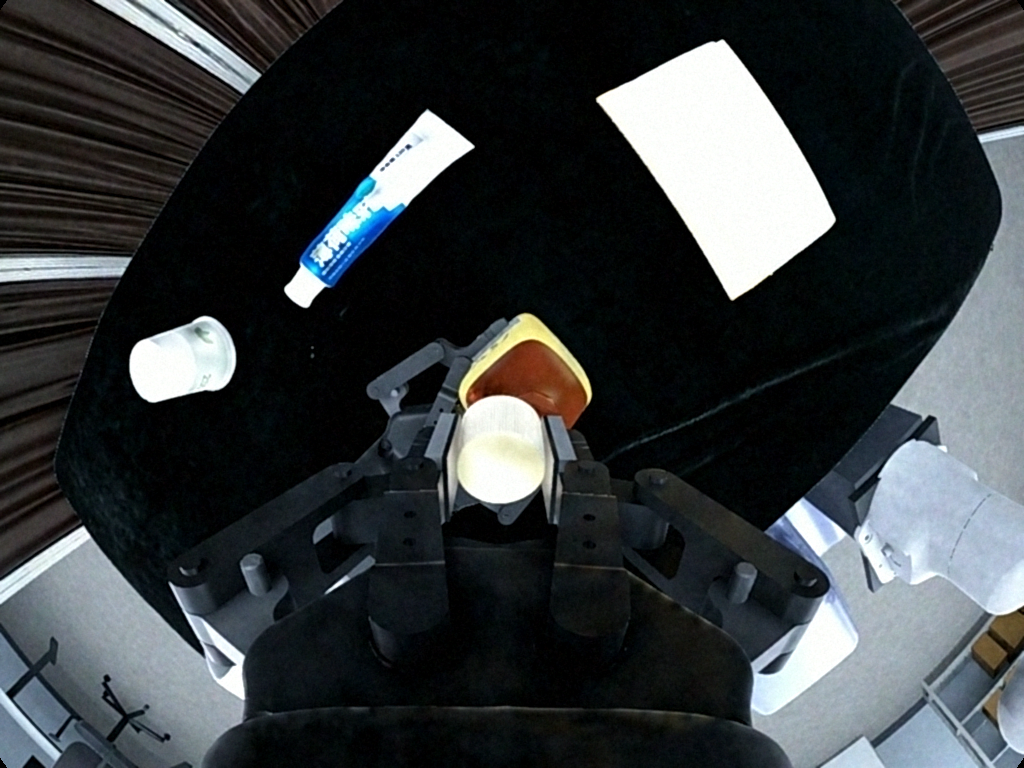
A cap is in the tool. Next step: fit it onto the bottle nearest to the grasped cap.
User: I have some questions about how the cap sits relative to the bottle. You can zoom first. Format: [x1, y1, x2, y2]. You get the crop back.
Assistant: [380, 330, 600, 550]
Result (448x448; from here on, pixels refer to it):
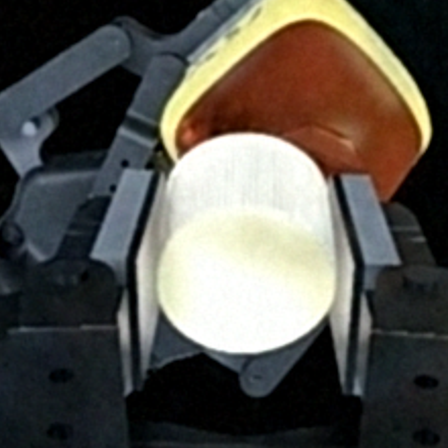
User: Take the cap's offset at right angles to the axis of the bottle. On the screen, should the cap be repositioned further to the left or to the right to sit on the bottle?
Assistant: It should be repositioned further to the right.
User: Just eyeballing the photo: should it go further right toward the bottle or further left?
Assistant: It should go further right.
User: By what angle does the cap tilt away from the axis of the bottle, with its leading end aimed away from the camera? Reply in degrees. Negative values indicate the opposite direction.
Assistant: -13
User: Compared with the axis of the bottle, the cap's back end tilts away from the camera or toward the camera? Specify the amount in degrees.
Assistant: Away, 13 deg
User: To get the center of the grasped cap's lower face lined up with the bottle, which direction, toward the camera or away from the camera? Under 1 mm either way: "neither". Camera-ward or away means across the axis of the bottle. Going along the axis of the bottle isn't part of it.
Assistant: Away
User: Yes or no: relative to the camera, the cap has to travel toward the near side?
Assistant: No
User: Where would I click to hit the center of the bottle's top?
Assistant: (313,213)
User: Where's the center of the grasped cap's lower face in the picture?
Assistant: (248,205)
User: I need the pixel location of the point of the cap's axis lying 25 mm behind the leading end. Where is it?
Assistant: (246,286)
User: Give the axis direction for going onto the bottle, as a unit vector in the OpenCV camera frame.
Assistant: [0.00, -0.21, 0.98]
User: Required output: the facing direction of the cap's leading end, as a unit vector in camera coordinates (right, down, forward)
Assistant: [-0.01, -0.43, 0.90]
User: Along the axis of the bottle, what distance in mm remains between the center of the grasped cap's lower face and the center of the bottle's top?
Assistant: 4 mm
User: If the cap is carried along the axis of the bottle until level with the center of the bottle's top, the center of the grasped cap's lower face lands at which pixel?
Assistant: (248,198)
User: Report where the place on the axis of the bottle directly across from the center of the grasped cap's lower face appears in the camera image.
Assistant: (314,221)
